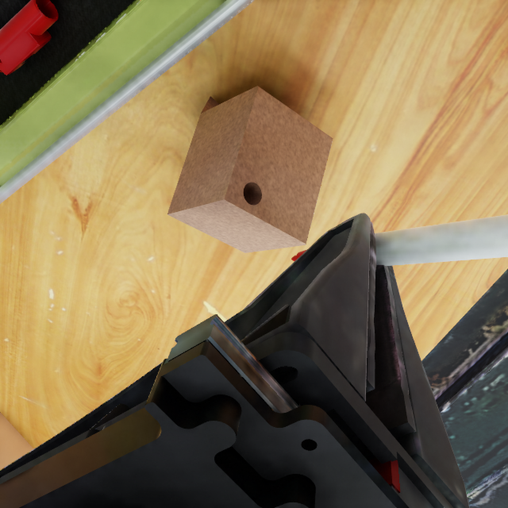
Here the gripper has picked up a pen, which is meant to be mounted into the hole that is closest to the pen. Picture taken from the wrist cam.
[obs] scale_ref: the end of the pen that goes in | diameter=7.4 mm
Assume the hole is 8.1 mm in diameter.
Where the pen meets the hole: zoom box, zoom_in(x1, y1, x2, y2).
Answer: zoom_in(170, 110, 440, 380)
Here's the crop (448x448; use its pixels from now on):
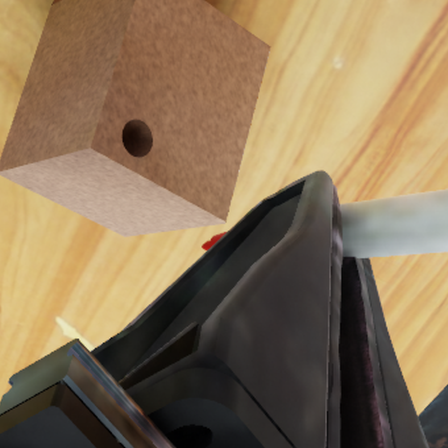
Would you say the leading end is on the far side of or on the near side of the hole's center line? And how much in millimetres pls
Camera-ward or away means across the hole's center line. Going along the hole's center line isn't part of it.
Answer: far side, 5.4 mm
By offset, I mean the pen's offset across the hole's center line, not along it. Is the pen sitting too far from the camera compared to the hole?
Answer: Yes
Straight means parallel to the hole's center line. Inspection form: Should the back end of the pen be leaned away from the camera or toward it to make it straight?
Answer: The back end should be leaned 4° away from the camera.
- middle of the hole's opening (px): (137, 138)
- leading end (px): (203, 246)
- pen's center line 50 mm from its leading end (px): (381, 227)
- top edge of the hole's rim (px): (134, 119)
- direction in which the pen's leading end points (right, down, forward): [-0.54, 0.07, 0.84]
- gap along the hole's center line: 8.6 mm
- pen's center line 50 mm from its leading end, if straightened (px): (396, 225)
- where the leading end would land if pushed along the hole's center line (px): (177, 249)
